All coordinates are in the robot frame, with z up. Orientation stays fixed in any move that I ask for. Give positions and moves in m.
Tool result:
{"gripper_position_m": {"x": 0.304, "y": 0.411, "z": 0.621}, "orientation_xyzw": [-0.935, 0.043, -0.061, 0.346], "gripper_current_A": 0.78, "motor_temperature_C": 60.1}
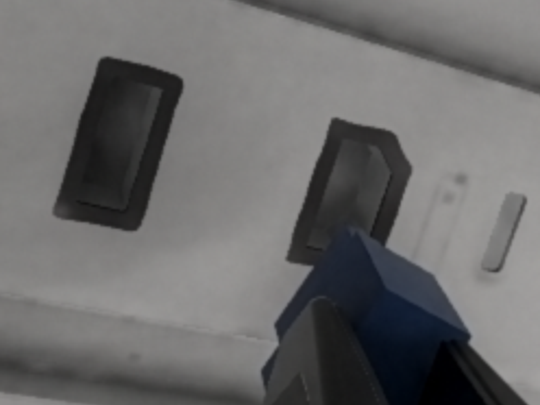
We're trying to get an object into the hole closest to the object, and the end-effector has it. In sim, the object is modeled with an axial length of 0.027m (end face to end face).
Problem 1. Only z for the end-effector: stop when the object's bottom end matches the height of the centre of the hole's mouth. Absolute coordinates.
{"x": 0.304, "y": 0.411, "z": 0.598}
